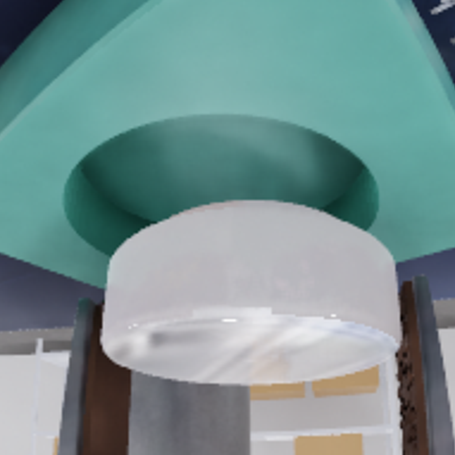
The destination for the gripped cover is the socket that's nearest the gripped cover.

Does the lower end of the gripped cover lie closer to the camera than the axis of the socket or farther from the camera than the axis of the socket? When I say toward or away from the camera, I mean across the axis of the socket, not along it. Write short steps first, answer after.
Leading end at [252, 257], socket at [220, 219]
Gap along the axis ≈ 3.1 mm
Pushed straight in, it lands at [251, 247]
Its miss has a component of 28.4 px farther from the camera
Scale that way ≈ 1.71 px/mm
Offset = 28.4 / 1.71 = 16.6 mm
So: Farther
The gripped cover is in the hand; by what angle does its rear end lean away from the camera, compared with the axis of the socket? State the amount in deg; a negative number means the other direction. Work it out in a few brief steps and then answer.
If it were straight, the gripped cover would be seen about 65° from end-on
It's seen about 65° from end-on
Its rear end leans 65 - 65 = 0°
So: 0
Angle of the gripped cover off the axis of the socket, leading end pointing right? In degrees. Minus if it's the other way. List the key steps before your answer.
Leading end at [252, 257]
30 mm back along its center line: [252, 361]
If it were straight, that would be at [254, 361]
The difference has a component of 2.1 px left
At about 3.8 px/mm, that's 2.1 / 3.8 = 0.6 mm
Its rear end leans asin(0.6 / 30) = 1° that way, so its leading end points right
So: 1
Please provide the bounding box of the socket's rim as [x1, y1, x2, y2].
[62, 113, 379, 279]
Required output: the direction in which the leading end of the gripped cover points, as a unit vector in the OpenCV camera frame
[0.00, -0.94, 0.34]
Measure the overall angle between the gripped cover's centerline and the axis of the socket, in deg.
1
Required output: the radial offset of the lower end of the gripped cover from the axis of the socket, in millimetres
18.6
